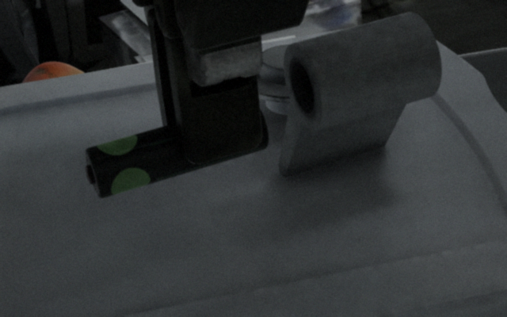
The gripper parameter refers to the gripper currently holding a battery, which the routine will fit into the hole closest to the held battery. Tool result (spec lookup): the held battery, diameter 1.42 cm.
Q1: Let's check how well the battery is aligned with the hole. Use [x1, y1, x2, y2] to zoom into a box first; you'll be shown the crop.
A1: [110, 0, 390, 280]
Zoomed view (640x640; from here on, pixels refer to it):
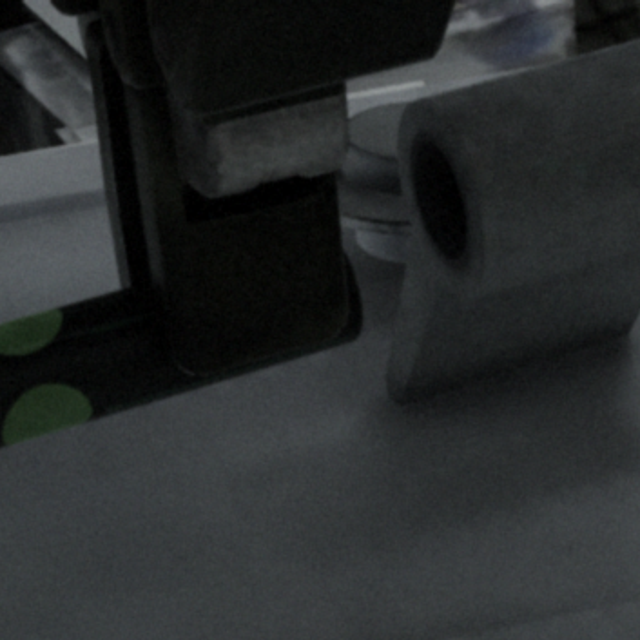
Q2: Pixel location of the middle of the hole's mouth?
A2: (439, 200)
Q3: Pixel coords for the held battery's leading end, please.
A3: (343, 285)
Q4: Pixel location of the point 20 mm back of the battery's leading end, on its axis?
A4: (192, 329)
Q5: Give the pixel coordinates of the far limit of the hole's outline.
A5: (419, 207)
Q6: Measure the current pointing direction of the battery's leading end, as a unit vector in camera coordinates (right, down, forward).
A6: [0.92, -0.28, 0.29]
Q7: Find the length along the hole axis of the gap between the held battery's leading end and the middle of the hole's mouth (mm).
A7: 13.6
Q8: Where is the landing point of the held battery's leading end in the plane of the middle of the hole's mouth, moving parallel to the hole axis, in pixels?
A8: (442, 256)
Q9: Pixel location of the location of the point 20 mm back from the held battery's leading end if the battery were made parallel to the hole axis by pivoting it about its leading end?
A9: (192, 329)
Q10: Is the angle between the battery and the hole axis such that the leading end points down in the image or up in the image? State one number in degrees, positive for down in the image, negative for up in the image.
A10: 0
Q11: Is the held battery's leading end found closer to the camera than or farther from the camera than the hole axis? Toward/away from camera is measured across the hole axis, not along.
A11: Farther
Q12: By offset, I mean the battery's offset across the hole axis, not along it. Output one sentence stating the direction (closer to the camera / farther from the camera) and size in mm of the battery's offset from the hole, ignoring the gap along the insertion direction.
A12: The battery is 4.4 mm farther from the camera.
